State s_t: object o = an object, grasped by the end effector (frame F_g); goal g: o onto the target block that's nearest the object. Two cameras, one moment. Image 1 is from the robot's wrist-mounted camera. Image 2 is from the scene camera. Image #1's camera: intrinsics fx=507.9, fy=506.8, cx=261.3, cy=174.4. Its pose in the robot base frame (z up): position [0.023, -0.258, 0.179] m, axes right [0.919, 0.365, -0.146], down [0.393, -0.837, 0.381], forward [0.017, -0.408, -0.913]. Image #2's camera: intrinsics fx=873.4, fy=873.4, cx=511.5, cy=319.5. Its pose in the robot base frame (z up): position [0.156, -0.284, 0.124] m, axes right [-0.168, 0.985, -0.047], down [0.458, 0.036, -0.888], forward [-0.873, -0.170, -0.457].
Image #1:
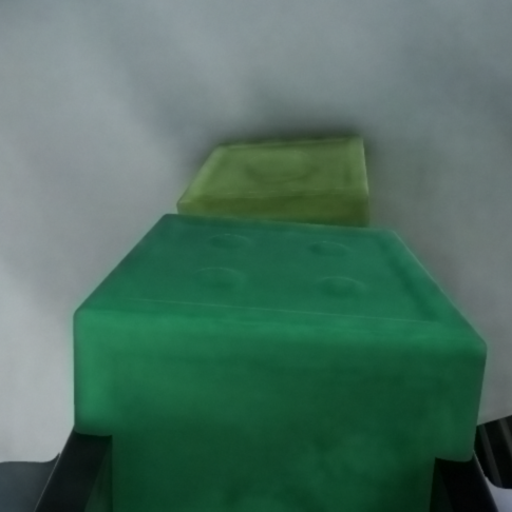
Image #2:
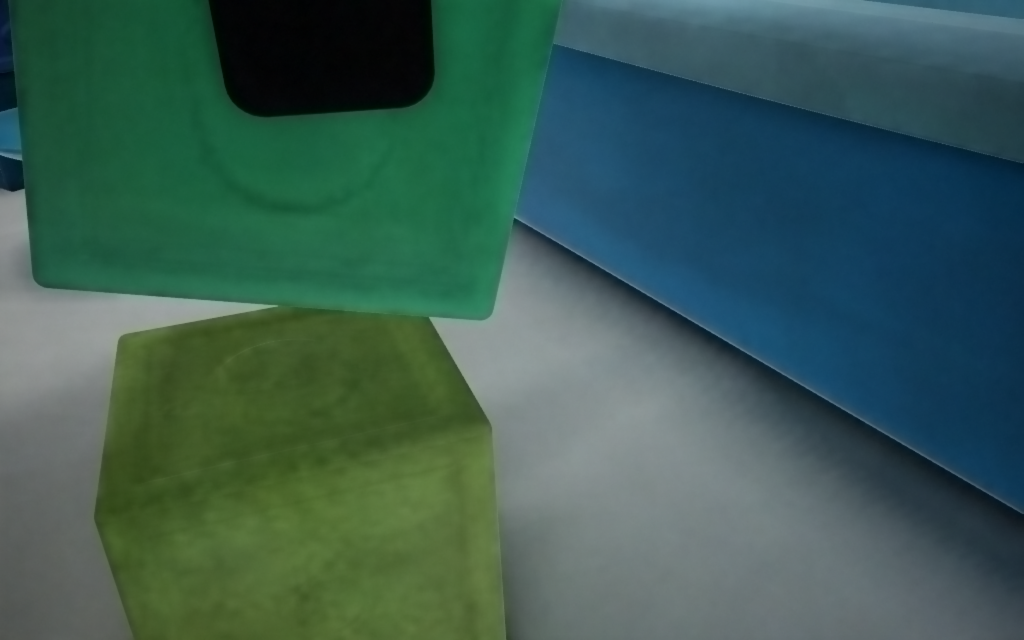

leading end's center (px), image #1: (272, 328)
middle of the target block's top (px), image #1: (278, 281)
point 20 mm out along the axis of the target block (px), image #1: (269, 325)
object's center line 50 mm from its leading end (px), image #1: (268, 490)
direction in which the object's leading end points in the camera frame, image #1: [0.03, -0.18, 0.98]
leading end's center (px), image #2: (288, 214)
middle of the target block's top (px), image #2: (284, 372)
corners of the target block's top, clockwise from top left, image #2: (115, 332), (409, 279), (495, 423), (89, 516)
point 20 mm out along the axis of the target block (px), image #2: (262, 259)
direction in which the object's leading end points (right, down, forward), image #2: [-0.19, 0.84, 0.51]
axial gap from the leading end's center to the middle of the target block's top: 27 mm
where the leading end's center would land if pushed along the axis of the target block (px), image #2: (316, 372)
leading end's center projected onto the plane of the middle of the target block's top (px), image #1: (284, 266)
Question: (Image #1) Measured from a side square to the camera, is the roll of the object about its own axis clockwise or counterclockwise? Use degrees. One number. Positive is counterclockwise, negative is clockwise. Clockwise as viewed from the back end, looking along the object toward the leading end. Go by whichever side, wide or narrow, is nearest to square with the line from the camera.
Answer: -2.8
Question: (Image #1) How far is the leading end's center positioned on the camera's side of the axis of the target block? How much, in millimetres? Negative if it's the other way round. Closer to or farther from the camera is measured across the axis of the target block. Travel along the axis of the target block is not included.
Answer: 5
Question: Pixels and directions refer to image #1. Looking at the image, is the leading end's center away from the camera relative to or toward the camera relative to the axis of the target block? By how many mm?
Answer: toward, 5 mm
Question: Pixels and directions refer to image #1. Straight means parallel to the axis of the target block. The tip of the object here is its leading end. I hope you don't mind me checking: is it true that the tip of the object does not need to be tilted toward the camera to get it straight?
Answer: No
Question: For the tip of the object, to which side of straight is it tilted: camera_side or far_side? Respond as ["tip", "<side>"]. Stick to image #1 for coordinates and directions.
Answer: ["tip", "far_side"]
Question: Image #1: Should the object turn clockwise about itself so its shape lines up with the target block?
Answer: no
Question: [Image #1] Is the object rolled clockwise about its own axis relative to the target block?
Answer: yes
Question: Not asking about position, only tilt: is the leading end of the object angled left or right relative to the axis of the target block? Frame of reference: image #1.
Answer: left
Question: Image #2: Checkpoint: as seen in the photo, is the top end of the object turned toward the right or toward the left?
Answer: right
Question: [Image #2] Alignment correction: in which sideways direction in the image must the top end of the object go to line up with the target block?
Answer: Left
